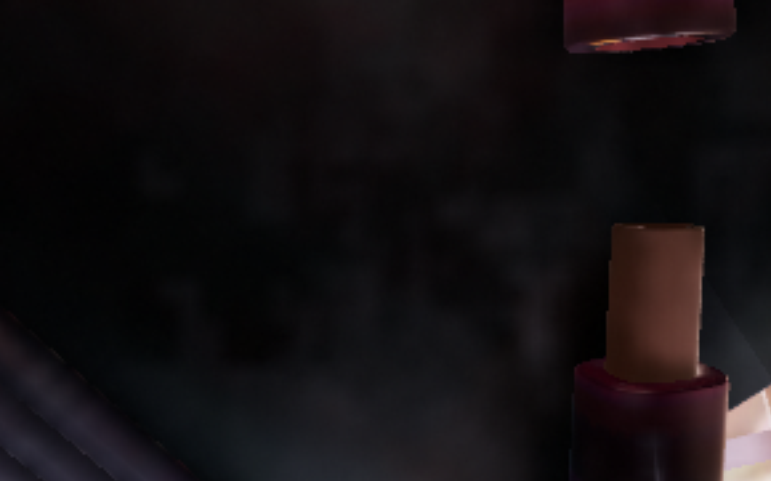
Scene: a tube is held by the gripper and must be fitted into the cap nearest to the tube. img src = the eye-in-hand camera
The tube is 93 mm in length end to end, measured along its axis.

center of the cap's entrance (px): (649, 43)
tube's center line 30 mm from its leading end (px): (647, 443)
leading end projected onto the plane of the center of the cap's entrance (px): (650, 43)
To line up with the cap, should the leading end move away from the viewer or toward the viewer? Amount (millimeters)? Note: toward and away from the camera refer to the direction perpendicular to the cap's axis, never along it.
Unclear from this view: somewhere between 8.0 mm toward and 6.0 mm away. I'd look again from closer, or from another side.
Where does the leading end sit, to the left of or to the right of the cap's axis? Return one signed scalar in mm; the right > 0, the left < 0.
0.1
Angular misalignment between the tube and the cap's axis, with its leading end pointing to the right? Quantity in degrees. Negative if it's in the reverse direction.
5.3
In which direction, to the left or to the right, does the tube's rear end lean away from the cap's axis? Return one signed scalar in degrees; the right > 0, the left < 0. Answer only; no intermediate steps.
-5.3
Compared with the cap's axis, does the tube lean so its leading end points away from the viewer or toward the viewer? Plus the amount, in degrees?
away, 4.6°
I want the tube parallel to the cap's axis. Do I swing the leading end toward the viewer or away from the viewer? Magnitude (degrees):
toward, 4.6°
